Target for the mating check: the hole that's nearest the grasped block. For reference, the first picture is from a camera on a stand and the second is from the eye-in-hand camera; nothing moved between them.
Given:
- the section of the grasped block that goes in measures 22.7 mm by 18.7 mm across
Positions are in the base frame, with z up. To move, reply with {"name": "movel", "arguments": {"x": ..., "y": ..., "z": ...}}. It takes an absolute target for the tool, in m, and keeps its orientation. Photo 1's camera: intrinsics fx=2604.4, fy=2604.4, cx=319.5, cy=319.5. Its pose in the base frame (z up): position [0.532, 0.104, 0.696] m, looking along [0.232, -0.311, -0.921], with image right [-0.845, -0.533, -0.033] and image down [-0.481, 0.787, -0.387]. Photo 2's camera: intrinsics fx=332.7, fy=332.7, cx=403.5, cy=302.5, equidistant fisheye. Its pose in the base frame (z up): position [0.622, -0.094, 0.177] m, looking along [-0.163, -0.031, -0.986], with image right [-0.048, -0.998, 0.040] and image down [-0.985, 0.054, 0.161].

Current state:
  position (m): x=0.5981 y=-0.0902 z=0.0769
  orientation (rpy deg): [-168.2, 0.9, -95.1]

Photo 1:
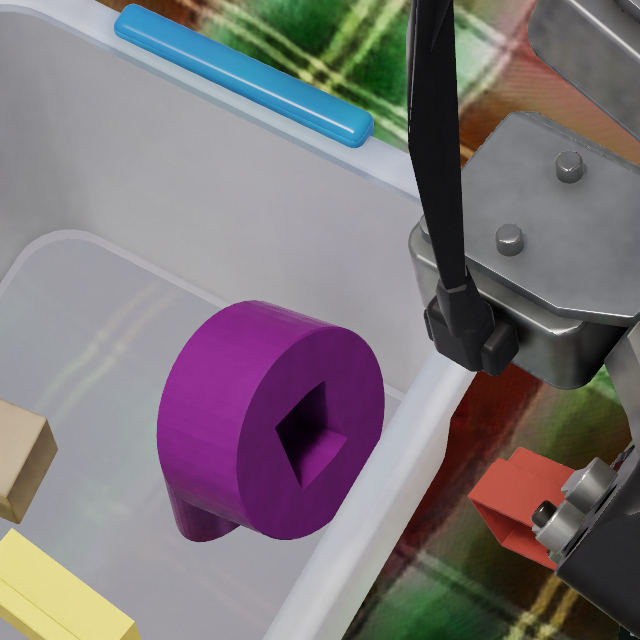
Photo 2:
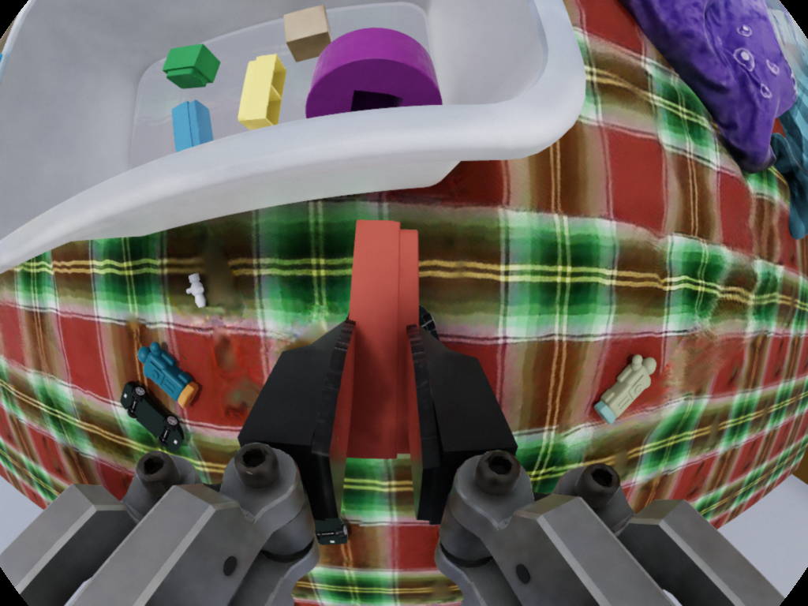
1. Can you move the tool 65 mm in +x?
{"name": "movel", "arguments": {"x": 0.6631, "y": -0.0902, "z": 0.0769}}
